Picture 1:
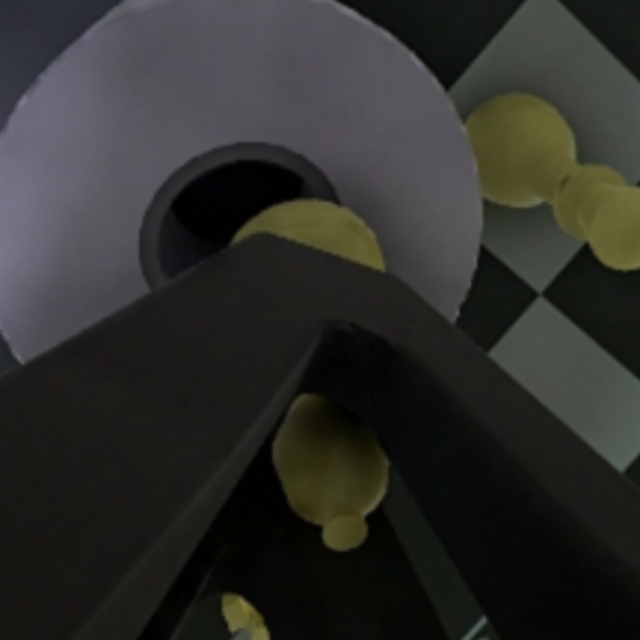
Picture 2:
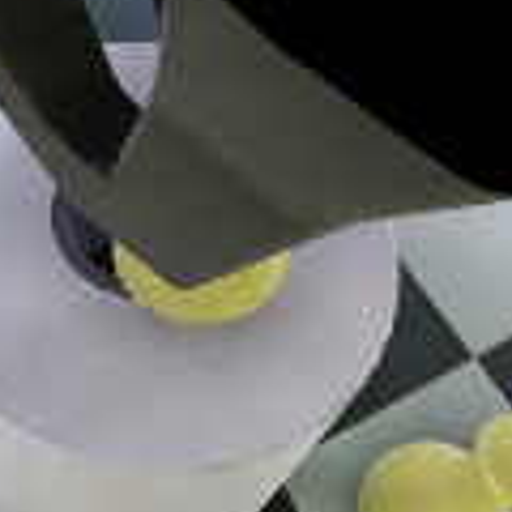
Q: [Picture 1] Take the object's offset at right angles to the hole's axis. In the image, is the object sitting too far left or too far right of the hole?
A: Right

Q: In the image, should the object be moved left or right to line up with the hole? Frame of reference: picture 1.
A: Left

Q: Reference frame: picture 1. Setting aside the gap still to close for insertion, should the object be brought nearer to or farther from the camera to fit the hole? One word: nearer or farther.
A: nearer

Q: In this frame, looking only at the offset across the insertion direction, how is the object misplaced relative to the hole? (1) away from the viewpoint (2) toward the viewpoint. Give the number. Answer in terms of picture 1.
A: 1

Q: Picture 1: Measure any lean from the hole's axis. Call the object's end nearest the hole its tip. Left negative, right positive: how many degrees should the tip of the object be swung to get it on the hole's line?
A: -5°

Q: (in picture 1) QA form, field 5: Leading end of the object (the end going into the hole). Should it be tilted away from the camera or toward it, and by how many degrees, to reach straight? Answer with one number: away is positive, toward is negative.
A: 5°

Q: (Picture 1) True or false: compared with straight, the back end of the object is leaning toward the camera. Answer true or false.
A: false

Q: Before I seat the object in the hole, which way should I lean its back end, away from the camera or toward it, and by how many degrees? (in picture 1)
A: Toward the camera, by 5 degrees.
